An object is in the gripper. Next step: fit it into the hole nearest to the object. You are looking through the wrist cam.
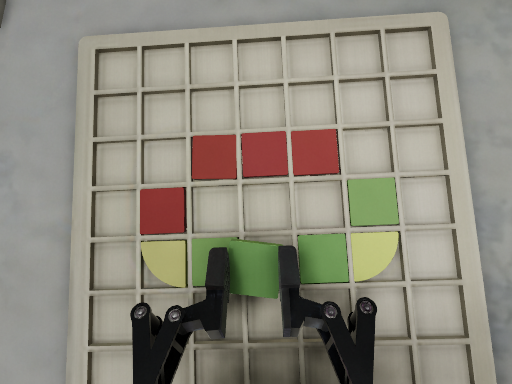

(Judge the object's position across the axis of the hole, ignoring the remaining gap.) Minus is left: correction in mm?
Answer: 7.3 mm

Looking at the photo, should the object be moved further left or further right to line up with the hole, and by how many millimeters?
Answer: Further right, 7.3 mm

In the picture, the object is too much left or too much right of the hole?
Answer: Too much left

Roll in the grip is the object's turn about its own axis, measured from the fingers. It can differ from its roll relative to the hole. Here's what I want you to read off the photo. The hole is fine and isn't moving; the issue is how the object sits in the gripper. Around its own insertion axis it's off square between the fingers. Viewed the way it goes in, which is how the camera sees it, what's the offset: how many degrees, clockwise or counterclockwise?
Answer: 9 degrees clockwise

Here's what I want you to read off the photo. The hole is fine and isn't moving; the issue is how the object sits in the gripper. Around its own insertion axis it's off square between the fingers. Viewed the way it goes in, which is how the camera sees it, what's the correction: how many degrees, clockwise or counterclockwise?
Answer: 9 degrees counterclockwise

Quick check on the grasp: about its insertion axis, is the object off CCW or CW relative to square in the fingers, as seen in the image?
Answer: CW

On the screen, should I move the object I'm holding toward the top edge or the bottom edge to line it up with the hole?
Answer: top

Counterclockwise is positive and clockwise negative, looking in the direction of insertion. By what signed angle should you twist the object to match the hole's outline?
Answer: +9°

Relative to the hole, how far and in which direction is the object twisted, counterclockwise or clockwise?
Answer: It's twisted 9° clockwise.

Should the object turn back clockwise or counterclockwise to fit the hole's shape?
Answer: counterclockwise
